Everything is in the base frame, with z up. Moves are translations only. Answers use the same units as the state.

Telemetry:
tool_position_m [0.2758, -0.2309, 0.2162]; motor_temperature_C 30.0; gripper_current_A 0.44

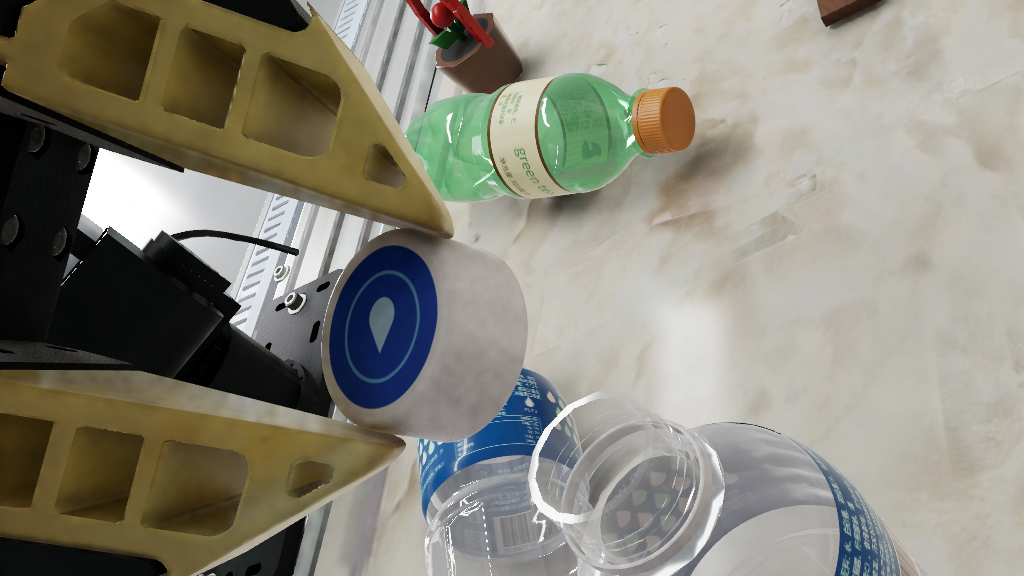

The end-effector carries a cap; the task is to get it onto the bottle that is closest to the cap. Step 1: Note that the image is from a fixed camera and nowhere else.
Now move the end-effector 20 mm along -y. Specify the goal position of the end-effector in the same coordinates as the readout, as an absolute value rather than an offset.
[0.2758, -0.2509, 0.2162]
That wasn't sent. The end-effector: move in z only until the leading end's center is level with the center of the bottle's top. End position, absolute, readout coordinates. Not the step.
[0.2758, -0.2309, 0.1796]
